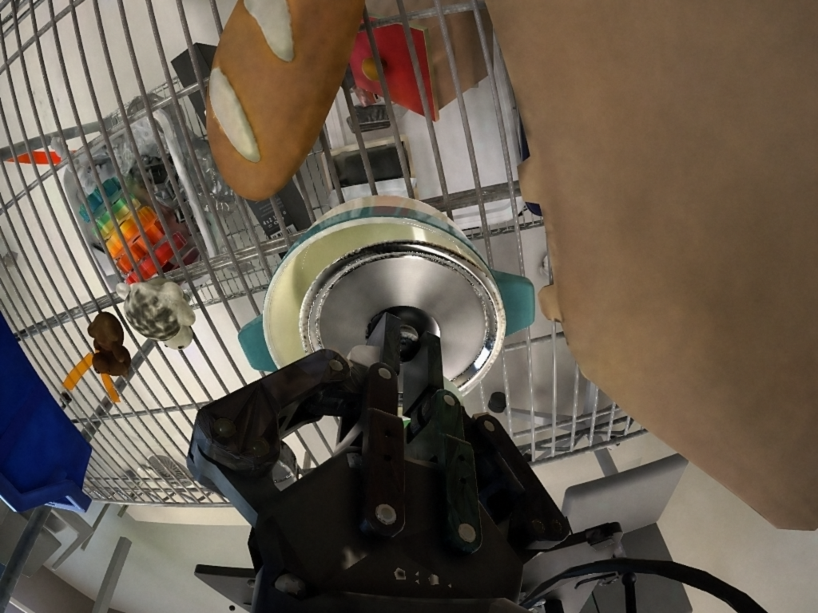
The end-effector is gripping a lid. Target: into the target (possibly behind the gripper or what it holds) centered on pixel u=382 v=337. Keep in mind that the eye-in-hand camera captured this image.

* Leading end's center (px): x=402, y=331
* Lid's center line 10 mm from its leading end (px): x=402, y=344
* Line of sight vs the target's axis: 34 degrees
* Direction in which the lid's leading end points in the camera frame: [-0.02, -0.55, 0.84]
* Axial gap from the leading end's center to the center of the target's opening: 7.1 mm
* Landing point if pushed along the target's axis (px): x=402, y=323

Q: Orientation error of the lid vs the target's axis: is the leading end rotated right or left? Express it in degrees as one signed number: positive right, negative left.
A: 1

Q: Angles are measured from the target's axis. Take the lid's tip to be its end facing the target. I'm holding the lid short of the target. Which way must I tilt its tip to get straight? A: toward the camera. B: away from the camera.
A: B

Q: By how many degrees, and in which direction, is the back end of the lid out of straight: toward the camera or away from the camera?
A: 3°, away from the camera

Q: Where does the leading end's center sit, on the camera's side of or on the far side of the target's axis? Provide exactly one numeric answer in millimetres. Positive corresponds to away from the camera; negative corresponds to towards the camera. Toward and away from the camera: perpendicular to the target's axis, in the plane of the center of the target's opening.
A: -8.1

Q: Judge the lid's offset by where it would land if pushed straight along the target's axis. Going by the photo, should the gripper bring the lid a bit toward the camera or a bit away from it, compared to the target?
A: A bit away from the camera, 8.1 mm.
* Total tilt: 3 degrees
